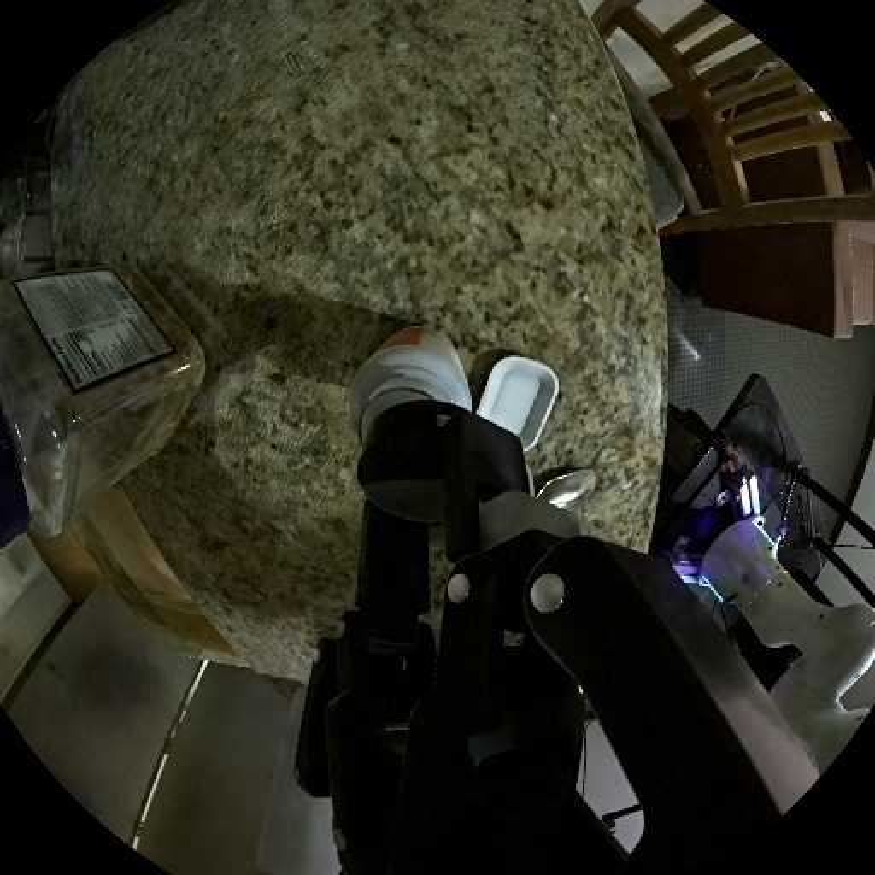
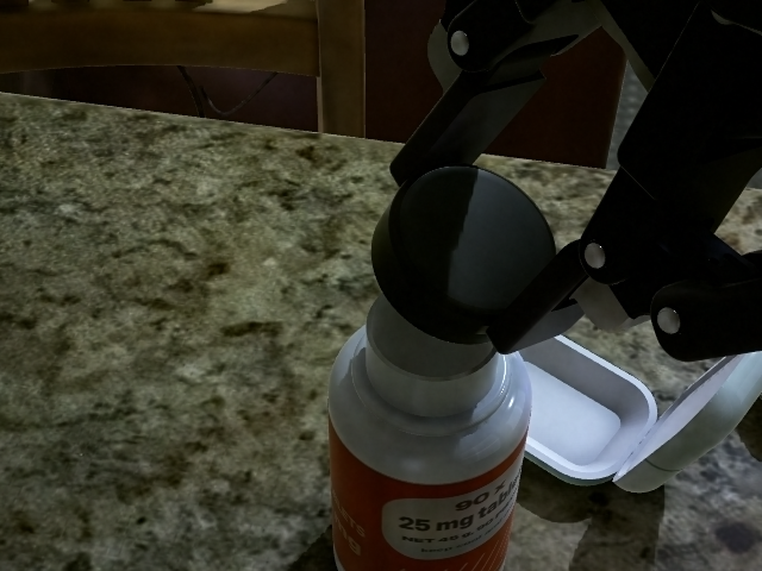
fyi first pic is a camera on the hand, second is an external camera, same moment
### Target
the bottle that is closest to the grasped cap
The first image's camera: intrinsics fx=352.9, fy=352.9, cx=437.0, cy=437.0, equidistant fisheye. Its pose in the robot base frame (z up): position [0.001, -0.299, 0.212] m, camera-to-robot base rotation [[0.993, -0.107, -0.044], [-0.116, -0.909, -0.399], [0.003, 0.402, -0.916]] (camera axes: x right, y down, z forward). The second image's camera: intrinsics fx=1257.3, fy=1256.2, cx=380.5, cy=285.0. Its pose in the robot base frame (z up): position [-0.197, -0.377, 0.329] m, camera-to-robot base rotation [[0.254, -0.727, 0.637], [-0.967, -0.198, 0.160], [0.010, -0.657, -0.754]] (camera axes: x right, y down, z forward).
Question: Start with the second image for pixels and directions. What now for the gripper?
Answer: Swing the grasped cap's tail end 20° left and 9° away from the camera, pivoting on its leading end. Move the grasped cap 3 mm left and 8 mm towards the camera. Then slide it straight on.
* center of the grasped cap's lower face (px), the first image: [429, 449]
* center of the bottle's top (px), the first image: [403, 431]
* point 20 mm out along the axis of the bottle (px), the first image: [397, 459]
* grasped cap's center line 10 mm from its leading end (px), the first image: [427, 475]
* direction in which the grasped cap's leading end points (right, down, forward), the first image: [0.05, -0.71, 0.71]
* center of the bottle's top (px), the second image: [433, 326]
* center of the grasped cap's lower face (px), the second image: [452, 267]
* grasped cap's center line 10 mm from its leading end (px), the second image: [469, 245]
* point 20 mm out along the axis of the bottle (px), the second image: [437, 269]
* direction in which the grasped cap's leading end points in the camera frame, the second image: [-0.33, 0.47, 0.82]
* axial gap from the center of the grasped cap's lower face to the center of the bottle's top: 12 mm
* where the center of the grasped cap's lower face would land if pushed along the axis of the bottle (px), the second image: [449, 300]
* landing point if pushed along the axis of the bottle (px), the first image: [430, 434]

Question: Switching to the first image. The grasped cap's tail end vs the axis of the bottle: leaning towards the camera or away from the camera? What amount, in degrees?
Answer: 22° away

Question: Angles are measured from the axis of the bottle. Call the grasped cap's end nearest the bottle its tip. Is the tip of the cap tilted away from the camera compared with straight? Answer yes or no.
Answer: no

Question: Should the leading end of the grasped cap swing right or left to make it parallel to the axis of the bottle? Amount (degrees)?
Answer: 0°

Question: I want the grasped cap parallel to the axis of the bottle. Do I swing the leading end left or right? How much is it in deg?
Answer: 0°

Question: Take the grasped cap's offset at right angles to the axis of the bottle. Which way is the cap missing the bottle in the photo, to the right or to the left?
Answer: It's missing it to the right.

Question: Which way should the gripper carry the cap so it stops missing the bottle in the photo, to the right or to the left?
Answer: It should carry it to the left.
